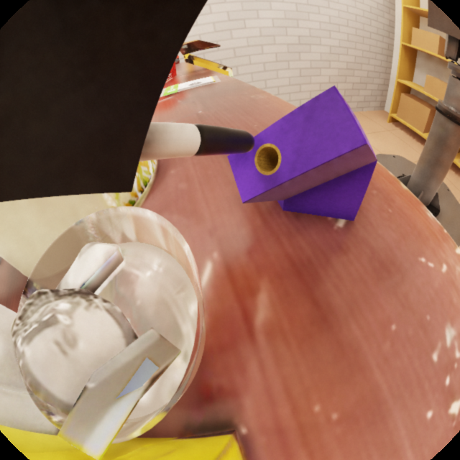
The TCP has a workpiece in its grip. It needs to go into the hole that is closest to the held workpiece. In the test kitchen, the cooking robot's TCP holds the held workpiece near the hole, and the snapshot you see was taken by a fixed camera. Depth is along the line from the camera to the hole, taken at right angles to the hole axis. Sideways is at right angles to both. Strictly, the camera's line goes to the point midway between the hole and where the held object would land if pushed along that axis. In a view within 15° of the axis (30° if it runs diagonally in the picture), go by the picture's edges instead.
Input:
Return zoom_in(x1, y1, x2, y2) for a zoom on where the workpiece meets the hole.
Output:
zoom_in(160, 60, 310, 210)
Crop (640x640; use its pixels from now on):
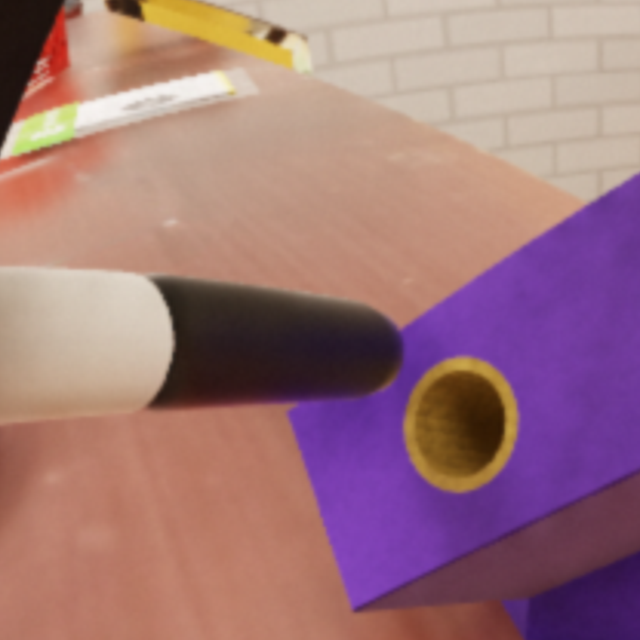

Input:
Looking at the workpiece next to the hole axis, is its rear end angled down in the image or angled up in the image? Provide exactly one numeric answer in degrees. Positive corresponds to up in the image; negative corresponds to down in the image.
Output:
-6

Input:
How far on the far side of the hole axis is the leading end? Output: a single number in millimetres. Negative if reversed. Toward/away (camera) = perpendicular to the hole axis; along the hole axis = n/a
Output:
6

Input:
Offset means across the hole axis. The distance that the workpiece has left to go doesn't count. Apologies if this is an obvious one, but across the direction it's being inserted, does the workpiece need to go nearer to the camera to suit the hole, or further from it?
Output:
nearer

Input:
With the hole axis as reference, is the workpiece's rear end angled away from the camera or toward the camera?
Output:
toward

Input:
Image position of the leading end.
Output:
(374, 351)

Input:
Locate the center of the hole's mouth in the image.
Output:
(458, 423)

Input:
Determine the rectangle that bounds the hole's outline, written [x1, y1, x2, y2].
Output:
[414, 370, 506, 478]

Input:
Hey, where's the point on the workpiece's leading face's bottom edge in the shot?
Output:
(368, 394)

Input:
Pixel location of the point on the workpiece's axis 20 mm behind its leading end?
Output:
(219, 344)

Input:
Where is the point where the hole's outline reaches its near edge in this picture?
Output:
(504, 436)

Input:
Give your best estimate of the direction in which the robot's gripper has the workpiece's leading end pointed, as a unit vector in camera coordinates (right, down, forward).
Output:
[0.64, -0.29, 0.72]

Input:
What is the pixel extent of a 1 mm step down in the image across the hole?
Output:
10.4

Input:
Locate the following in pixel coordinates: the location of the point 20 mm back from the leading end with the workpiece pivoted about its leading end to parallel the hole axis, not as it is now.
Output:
(203, 315)

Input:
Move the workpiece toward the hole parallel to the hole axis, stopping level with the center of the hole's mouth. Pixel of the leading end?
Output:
(422, 363)

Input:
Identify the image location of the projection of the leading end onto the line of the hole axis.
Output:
(411, 415)
